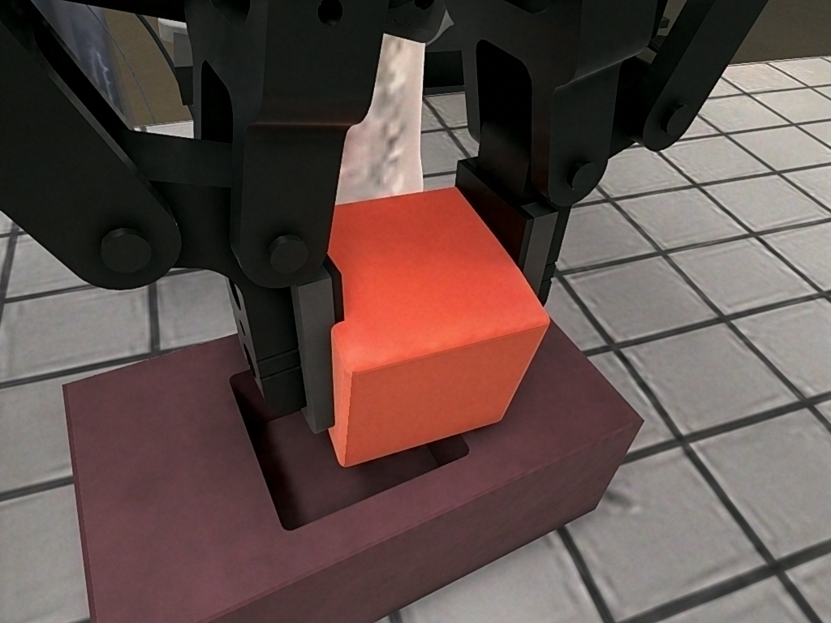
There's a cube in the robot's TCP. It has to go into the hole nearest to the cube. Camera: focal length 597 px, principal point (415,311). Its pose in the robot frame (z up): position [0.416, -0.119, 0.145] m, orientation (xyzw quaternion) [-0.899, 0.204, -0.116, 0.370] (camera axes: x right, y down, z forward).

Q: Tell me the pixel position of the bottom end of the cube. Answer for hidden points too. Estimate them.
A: (395,373)

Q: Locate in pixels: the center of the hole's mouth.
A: (345,413)

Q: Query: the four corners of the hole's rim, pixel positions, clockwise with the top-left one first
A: (227,376), (389,324), (472,453), (284,533)

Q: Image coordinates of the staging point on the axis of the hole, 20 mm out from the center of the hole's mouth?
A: (342,349)

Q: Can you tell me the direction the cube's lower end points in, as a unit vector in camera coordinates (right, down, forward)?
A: [-0.13, 0.62, 0.78]

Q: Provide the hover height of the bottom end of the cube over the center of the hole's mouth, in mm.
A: 4

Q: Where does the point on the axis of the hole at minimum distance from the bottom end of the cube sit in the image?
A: (344,402)

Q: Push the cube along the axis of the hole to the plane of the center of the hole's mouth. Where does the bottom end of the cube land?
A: (395,383)

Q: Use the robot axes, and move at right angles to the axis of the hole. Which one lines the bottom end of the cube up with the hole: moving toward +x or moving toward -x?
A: -x

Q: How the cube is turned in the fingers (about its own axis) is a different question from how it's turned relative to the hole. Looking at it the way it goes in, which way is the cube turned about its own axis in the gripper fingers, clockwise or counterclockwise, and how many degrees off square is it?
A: 7° clockwise

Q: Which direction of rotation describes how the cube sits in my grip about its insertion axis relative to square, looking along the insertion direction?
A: Clockwise

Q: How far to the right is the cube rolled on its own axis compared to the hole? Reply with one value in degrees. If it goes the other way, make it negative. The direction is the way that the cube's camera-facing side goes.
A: -5

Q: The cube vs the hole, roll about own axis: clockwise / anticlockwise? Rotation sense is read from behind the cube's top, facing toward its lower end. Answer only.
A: clockwise

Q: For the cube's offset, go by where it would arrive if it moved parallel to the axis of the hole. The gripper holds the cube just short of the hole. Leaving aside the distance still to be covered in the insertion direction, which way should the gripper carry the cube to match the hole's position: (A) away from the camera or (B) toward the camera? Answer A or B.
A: B

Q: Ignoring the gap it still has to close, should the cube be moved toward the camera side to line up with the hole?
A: Yes

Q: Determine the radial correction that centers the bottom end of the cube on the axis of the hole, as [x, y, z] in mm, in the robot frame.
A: [-13.0, -2.7, 0.0]

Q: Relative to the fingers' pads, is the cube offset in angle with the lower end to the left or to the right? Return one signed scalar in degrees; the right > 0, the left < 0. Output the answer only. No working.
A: 0

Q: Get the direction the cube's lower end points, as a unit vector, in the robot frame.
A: [-0.01, 0.14, -0.99]

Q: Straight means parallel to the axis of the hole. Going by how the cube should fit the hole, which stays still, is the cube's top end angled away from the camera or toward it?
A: The top end is angled 7 degrees toward the camera.

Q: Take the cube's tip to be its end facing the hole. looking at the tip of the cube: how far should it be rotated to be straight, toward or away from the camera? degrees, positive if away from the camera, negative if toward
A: -7°

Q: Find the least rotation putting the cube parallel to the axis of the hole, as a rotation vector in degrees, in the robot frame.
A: [-8, 0, 0]

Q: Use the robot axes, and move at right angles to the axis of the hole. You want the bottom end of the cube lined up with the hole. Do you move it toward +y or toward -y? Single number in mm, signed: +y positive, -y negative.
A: -3

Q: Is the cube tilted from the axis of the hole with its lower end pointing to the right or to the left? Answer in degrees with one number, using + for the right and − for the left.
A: -4

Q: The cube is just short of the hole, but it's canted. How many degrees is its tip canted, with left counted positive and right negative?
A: +4°

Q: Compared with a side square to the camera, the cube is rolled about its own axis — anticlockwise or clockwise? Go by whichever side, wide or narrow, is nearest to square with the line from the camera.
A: anticlockwise
